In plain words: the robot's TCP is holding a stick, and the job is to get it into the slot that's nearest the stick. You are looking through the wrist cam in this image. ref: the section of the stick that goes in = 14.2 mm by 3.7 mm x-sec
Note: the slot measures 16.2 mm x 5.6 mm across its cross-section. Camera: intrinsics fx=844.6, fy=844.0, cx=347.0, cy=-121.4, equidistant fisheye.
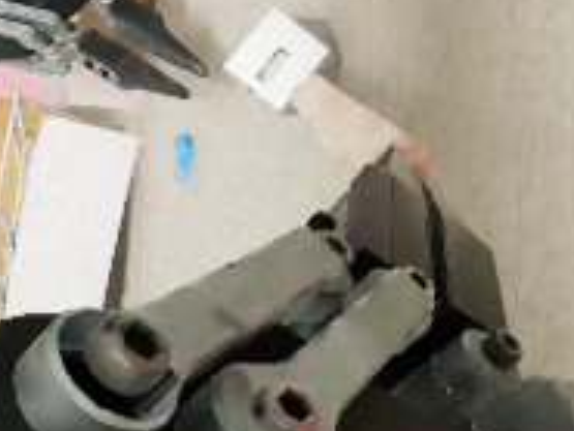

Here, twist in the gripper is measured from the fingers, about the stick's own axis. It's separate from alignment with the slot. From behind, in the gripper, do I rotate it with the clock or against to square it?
against

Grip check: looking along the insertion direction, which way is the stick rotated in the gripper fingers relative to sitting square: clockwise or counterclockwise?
Clockwise

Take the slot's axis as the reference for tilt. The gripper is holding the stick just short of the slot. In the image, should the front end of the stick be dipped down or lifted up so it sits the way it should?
down

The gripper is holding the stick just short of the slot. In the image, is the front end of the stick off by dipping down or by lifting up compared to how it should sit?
up

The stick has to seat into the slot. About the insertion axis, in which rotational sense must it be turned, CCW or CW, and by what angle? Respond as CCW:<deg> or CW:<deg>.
CCW:13.1

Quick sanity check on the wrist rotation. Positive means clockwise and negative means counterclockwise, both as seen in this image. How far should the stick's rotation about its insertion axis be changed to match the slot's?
-13.1°

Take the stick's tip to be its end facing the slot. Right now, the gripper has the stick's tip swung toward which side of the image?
Left

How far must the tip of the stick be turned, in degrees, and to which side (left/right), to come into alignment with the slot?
5.6 degrees, right

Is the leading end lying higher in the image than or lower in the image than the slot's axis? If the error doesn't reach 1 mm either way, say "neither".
Lower

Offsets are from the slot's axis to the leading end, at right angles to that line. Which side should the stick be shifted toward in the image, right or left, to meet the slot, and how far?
Left, 12.4 mm

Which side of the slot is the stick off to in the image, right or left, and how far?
Right, 12.4 mm
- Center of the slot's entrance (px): (272, 65)
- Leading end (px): (303, 86)
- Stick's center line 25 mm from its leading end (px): (310, 93)
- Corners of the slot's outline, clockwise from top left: (279, 45), (290, 54), (265, 85), (254, 76)
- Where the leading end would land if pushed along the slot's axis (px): (303, 87)
